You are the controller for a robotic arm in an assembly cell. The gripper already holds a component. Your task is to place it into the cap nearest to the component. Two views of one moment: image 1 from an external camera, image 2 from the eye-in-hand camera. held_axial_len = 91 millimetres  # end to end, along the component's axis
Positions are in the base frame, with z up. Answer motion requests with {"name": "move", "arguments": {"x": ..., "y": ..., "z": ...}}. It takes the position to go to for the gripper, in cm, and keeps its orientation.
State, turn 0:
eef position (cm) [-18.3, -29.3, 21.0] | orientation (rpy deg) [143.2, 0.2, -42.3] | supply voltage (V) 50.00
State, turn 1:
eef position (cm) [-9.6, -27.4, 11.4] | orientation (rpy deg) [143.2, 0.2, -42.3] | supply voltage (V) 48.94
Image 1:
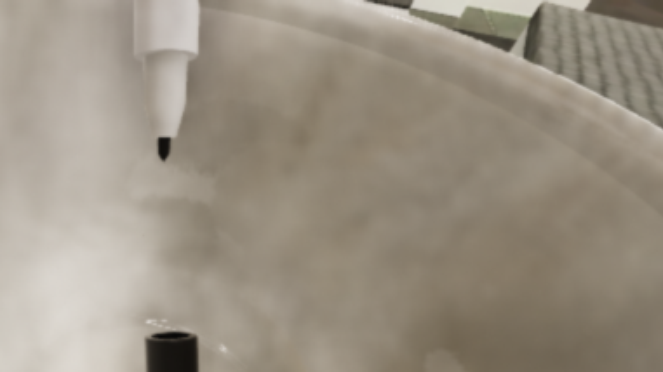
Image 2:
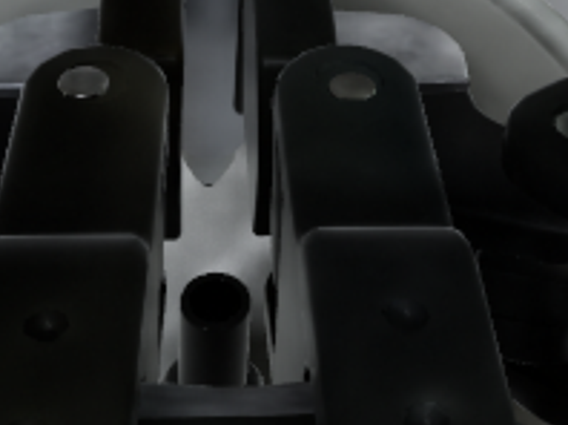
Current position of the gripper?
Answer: [-9.6, -27.4, 11.4]
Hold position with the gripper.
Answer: {"name": "move", "arguments": {"x": -9.6, "y": -27.4, "z": 11.4}}
